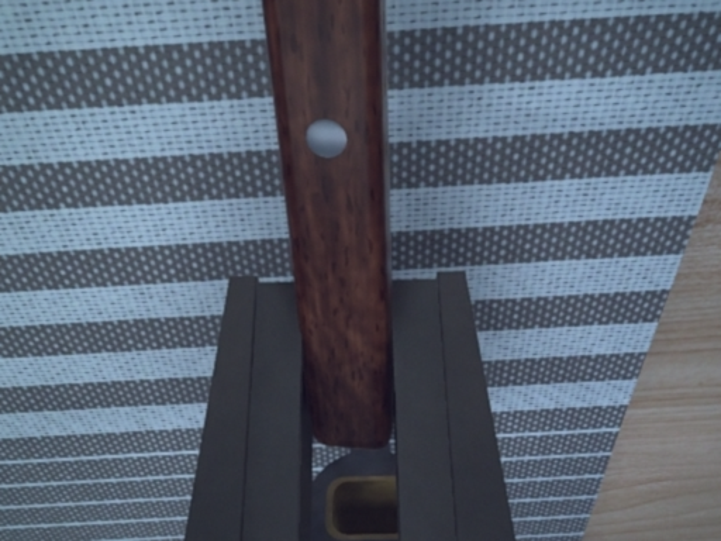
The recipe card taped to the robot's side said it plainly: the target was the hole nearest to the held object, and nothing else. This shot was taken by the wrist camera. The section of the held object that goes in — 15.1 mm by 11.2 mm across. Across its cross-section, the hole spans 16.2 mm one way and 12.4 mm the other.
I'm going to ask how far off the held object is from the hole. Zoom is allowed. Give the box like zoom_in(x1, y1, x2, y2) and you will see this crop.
zoom_in(80, 121, 500, 541)
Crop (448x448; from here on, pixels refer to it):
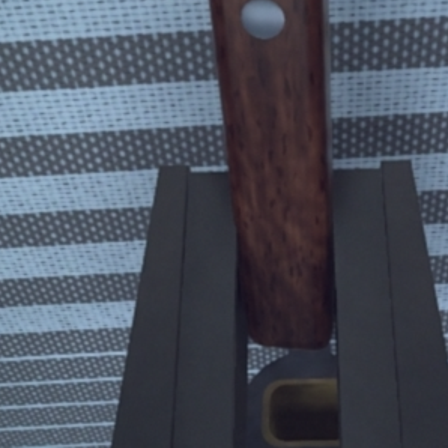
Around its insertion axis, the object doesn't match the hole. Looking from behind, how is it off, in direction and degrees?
Clockwise by 8°
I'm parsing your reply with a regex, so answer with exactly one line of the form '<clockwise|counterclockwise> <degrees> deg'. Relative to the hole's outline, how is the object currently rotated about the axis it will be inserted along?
clockwise 8 deg
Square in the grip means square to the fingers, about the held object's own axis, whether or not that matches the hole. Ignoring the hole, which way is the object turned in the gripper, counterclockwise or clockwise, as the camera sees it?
It's turned clockwise in the gripper.
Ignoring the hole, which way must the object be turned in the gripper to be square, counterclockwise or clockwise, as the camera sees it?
It must be turned counterclockwise in the gripper.
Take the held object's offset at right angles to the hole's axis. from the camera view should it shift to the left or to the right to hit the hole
to the right
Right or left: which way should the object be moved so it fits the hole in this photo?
right
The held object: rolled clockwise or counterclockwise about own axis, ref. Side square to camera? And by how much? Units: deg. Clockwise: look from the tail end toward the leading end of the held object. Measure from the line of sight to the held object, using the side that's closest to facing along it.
Clockwise, 11°
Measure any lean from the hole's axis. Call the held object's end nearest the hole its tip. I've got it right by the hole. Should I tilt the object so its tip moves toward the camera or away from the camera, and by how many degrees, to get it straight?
Tip away from the camera, 5°
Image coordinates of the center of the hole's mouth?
[310, 411]
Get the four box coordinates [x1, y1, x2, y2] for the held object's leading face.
[252, 312, 332, 356]
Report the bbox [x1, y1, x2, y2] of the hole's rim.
[268, 382, 352, 441]
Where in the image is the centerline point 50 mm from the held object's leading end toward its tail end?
[276, 87]
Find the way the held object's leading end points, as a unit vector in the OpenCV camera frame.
[0.04, 0.81, 0.59]
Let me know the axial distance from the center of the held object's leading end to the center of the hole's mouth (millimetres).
26 mm
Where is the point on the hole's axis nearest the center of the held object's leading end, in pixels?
[305, 334]
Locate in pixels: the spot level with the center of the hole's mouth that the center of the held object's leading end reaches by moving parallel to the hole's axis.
[299, 411]
